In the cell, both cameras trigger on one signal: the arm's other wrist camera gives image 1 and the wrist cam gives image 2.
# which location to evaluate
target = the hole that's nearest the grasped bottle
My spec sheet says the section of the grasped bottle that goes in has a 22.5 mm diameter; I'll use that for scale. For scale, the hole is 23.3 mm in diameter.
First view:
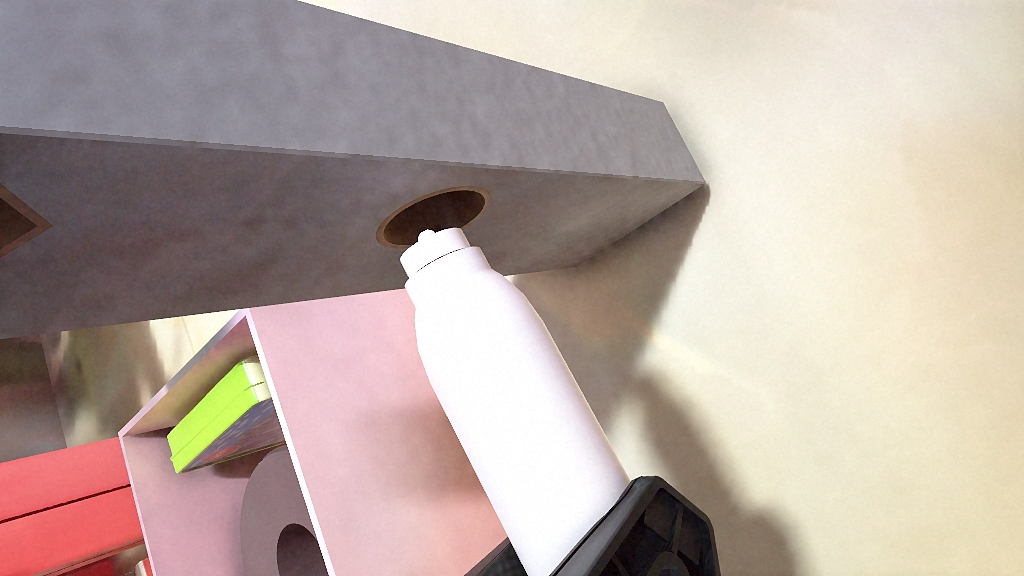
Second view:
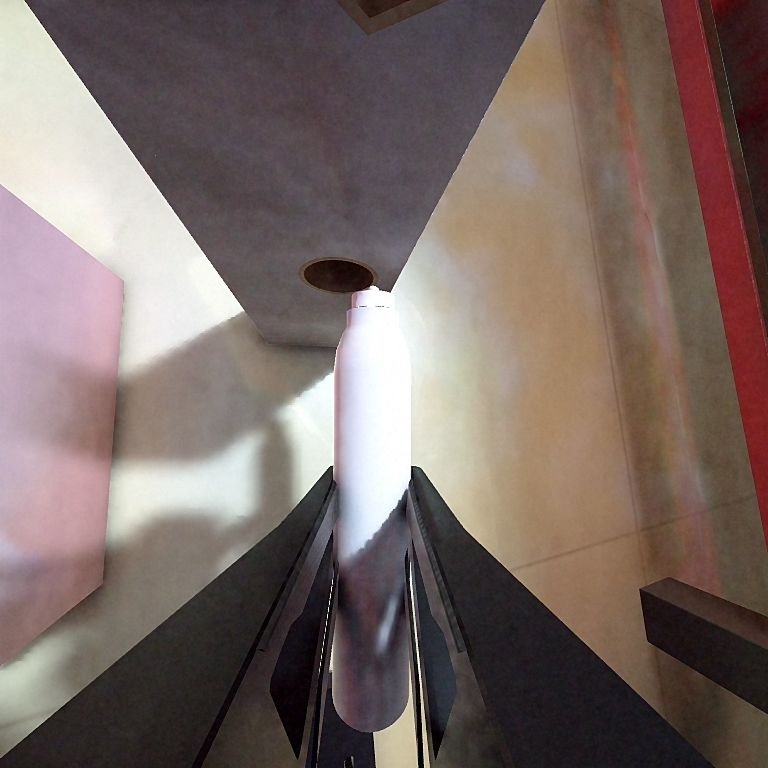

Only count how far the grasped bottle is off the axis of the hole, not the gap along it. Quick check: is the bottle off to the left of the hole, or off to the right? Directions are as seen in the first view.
It's off to the left.
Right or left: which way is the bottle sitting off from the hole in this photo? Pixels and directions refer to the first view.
left
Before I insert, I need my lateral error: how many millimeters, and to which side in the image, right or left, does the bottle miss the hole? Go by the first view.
3.0 mm, left
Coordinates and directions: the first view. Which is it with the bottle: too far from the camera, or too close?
Too close to the camera, 15.9 mm.
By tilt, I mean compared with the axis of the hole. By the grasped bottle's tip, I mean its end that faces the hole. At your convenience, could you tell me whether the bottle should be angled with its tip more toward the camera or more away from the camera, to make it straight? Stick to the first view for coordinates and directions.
Away
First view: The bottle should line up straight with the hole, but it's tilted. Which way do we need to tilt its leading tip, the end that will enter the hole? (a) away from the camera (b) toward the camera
a
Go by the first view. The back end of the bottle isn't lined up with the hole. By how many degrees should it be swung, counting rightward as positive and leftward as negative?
-6°
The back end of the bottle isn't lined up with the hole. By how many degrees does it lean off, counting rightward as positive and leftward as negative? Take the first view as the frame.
+6°
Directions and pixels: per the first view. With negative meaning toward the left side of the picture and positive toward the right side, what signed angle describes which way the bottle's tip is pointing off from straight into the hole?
-6°
